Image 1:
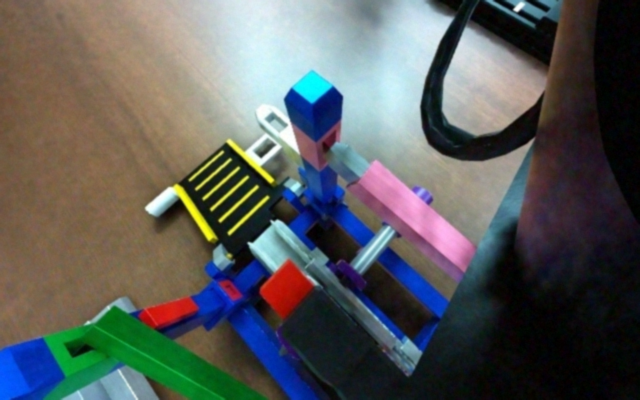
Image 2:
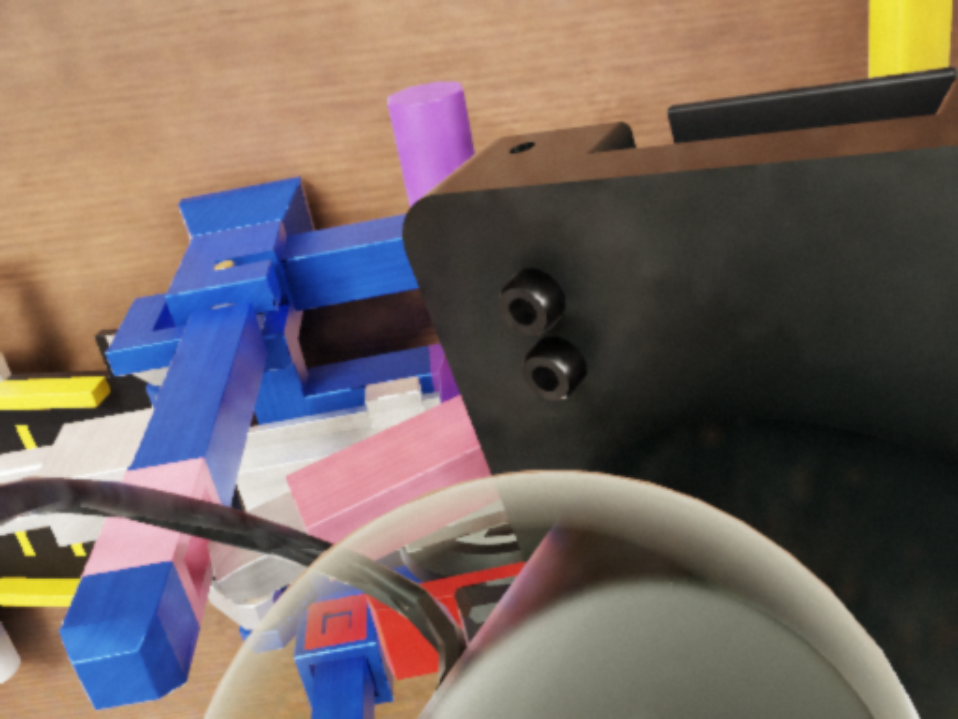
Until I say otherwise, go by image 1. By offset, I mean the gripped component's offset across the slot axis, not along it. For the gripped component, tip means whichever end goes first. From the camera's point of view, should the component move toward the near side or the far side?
Toward the far side.

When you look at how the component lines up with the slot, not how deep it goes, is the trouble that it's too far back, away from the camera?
No

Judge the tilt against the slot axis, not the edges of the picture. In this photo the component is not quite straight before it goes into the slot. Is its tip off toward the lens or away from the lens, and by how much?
Toward the lens, 18°
